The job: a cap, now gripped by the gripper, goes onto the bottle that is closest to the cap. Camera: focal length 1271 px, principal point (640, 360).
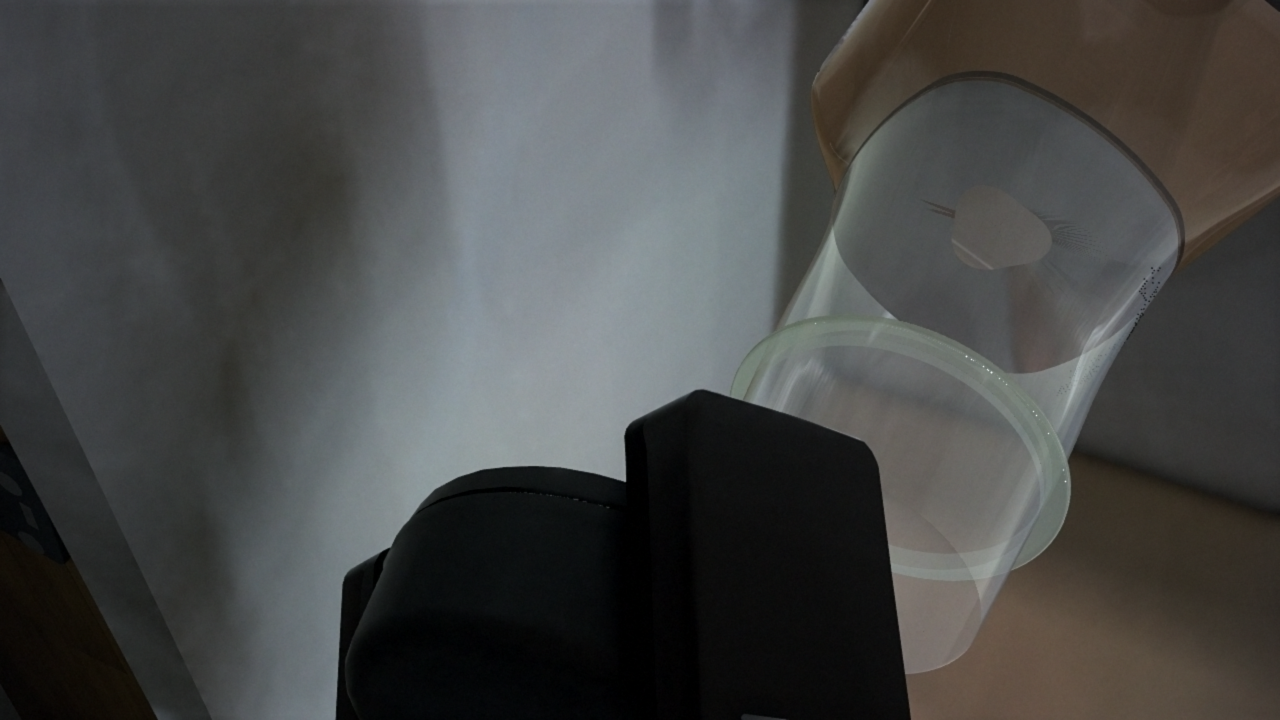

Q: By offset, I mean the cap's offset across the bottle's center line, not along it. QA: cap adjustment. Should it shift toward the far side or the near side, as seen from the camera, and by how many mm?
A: Far side, 6 mm
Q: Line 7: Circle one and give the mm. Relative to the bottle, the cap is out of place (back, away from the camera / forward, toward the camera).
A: Forward, toward the camera, 6 mm
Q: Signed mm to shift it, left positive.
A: -17 mm
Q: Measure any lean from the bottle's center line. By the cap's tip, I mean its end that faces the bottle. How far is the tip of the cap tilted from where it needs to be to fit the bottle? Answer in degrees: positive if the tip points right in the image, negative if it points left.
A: -9°
